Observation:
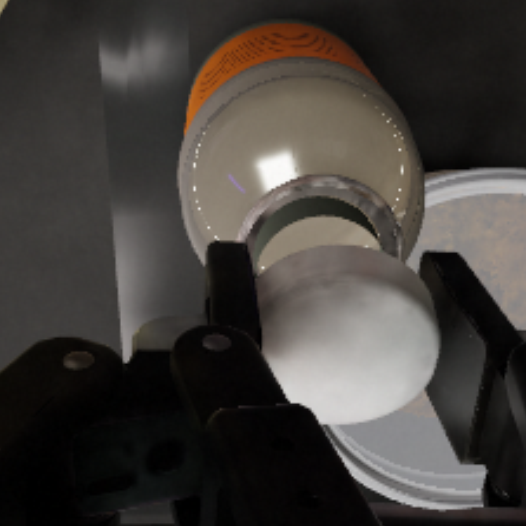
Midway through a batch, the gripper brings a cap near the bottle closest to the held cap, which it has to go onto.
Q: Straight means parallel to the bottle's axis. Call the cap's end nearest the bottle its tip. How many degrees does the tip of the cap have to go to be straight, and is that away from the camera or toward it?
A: 15°, away from the camera
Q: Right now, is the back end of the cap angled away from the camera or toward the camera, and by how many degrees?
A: Away from the camera, 15 degrees
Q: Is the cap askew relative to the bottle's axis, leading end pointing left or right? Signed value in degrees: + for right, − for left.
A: 5
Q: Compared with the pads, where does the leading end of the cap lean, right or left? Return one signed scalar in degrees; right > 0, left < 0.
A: 3
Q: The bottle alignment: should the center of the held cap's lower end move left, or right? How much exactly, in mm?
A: 0 mm
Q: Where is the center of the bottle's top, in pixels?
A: (322, 263)
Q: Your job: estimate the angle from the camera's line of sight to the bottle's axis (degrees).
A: 24
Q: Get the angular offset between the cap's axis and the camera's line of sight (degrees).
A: 43
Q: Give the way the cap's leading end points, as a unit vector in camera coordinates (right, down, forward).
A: [0.05, -0.61, 0.79]
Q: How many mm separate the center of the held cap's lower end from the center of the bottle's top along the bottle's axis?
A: 24 mm
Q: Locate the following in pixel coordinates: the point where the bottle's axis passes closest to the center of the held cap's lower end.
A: (336, 317)
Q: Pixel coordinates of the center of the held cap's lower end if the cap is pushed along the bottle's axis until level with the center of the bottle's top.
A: (321, 267)
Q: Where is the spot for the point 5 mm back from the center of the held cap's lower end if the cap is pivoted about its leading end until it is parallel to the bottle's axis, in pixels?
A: (338, 334)
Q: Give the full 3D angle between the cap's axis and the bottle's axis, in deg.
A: 16
